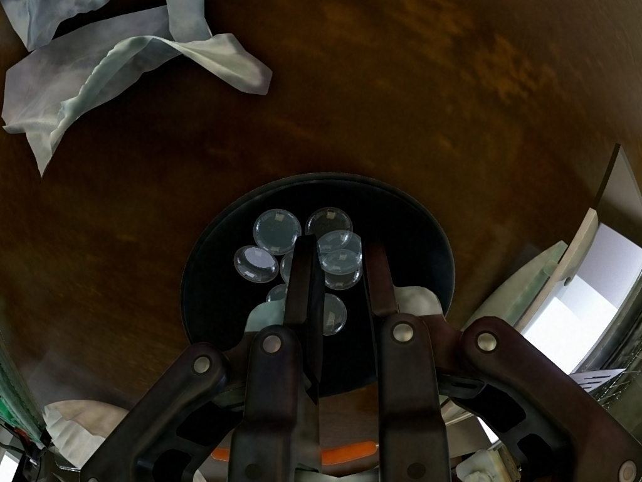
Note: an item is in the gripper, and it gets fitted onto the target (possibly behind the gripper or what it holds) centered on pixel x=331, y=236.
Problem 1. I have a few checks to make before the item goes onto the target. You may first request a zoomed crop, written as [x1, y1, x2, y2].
[290, 190, 390, 290]
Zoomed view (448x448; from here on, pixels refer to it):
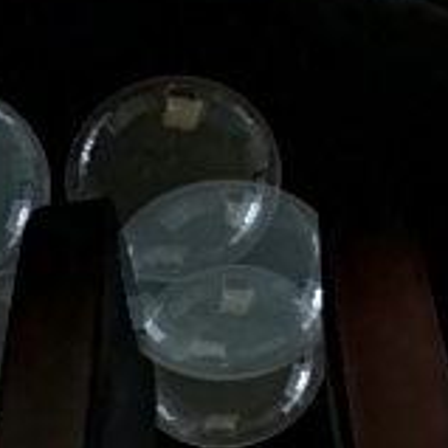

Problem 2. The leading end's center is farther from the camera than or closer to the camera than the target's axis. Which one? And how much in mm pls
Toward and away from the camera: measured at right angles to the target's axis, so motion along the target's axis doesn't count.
farther, 3 mm

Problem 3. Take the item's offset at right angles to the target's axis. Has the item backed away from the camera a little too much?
Yes

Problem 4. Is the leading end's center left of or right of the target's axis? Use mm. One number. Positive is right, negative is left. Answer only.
2

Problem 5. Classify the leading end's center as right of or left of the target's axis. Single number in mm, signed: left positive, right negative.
-2

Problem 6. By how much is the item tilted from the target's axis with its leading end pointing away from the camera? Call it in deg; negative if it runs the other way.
-12
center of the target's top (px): [183, 206]
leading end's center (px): [224, 254]
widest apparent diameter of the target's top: 135 px
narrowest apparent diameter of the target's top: 122 px
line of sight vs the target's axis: 25°
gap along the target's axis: 5 mm
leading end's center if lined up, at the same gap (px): [191, 229]
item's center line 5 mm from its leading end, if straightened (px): [235, 282]
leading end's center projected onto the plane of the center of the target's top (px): [215, 231]
